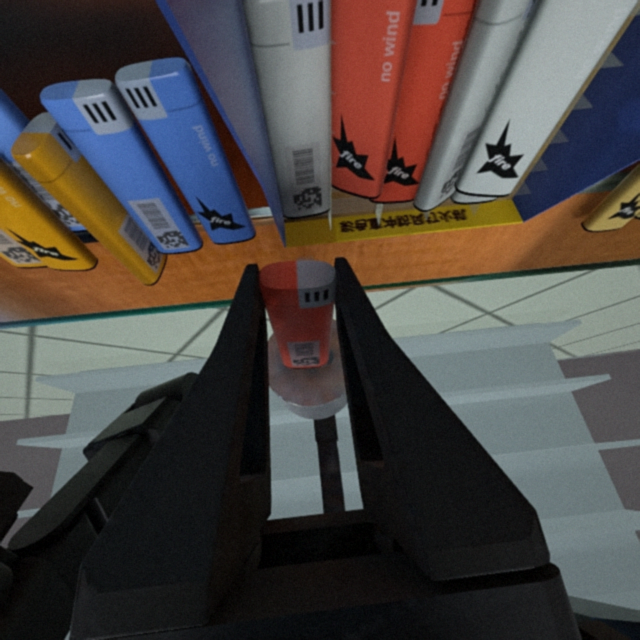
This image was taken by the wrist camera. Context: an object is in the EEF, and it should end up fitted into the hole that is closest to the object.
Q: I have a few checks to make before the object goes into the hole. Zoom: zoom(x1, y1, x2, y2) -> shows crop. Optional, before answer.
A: zoom(220, 240, 390, 410)
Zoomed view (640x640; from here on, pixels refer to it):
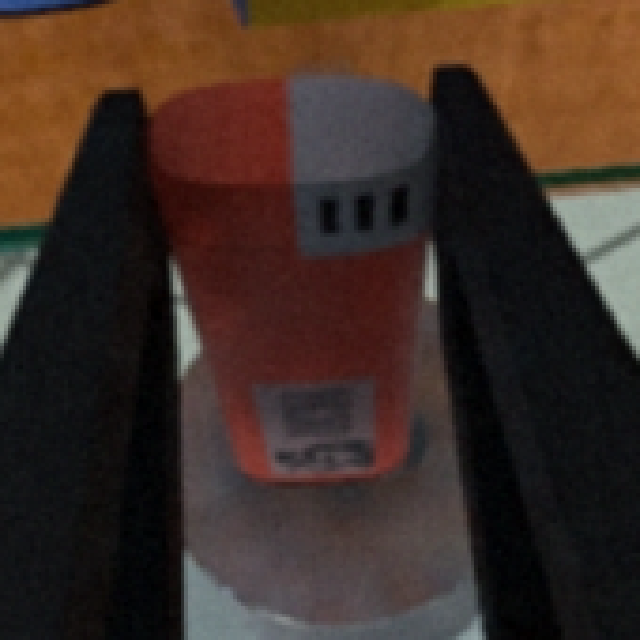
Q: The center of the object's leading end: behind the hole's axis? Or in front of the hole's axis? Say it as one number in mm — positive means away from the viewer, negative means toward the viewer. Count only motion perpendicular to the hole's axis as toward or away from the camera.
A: -2.0
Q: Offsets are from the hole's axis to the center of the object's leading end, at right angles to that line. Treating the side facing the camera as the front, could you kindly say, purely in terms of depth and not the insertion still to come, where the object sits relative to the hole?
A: In front of it
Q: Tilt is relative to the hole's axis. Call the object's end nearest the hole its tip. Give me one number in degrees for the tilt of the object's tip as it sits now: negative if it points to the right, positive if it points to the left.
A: +3°
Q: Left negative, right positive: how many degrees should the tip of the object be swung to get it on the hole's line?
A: 3°
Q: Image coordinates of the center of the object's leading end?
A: (322, 447)
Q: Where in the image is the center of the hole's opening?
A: (341, 442)
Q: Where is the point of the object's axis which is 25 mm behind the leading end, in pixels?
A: (315, 382)
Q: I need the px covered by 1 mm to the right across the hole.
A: 6.7
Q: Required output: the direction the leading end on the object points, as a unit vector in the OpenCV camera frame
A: [-0.01, 0.44, 0.90]
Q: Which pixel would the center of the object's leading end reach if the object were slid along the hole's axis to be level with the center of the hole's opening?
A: (325, 459)
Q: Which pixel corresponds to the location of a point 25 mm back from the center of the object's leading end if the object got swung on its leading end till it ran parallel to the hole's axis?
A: (304, 384)
